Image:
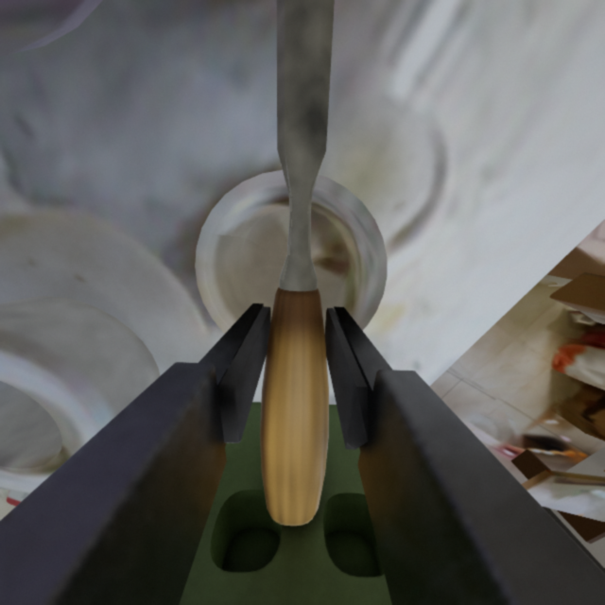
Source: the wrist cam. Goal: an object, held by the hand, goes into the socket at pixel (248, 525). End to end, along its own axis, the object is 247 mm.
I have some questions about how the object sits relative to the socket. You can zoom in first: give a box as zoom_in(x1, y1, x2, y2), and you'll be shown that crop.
zoom_in(150, 275, 480, 605)
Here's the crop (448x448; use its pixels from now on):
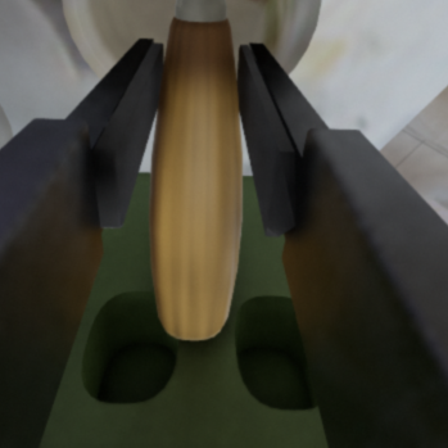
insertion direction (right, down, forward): [-0.03, 0.95, 0.32]
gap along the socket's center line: 8.3 mm

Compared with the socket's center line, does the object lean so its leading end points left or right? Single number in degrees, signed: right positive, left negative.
-1
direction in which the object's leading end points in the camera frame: [-0.03, 0.97, 0.25]
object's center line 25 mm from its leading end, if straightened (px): x=194, y=258

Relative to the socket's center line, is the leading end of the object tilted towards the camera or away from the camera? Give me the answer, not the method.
towards
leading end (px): x=193, y=306
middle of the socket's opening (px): x=133, y=339
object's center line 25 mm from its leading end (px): x=194, y=252
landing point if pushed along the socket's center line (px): x=193, y=320
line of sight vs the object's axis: 30 degrees

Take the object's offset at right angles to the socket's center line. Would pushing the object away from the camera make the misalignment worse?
Yes

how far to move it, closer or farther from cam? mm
closer, 0.8 mm
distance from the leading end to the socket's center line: 21.2 mm
